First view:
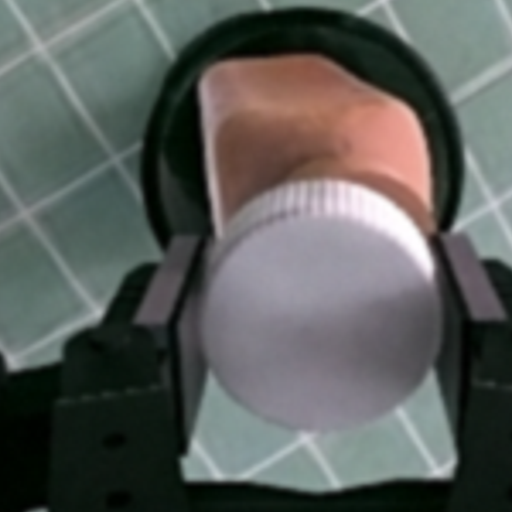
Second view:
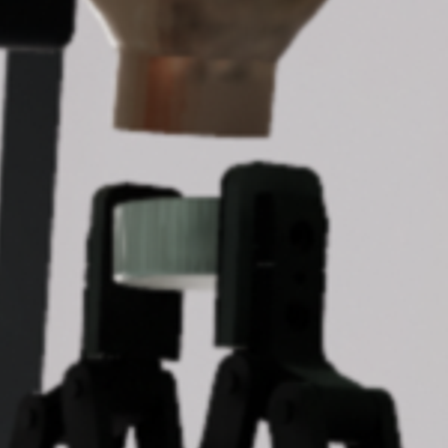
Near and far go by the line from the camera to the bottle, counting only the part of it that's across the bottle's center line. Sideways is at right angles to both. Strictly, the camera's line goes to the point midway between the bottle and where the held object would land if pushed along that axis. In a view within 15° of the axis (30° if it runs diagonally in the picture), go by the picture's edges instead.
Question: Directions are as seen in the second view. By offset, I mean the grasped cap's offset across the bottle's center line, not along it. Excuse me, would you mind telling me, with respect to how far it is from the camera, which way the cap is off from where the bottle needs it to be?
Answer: Too near the camera

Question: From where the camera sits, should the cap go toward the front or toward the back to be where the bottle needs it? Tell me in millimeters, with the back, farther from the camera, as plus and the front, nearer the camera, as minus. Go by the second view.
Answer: +7.7 mm

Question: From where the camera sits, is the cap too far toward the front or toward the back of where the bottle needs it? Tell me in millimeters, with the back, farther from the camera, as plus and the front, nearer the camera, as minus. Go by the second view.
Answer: -7.7 mm

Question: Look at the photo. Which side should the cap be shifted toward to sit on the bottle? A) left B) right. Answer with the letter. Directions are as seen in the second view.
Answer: A

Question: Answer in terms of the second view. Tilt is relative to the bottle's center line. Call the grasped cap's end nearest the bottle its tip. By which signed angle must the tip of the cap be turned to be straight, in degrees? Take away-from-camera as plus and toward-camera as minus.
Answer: -10°

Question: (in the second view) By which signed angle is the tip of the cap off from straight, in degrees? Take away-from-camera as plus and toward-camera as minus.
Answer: +10°

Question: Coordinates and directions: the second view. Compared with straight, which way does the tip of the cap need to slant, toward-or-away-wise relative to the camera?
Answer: Toward the camera

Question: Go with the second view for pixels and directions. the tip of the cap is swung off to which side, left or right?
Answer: left

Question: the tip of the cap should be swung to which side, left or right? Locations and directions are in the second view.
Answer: right
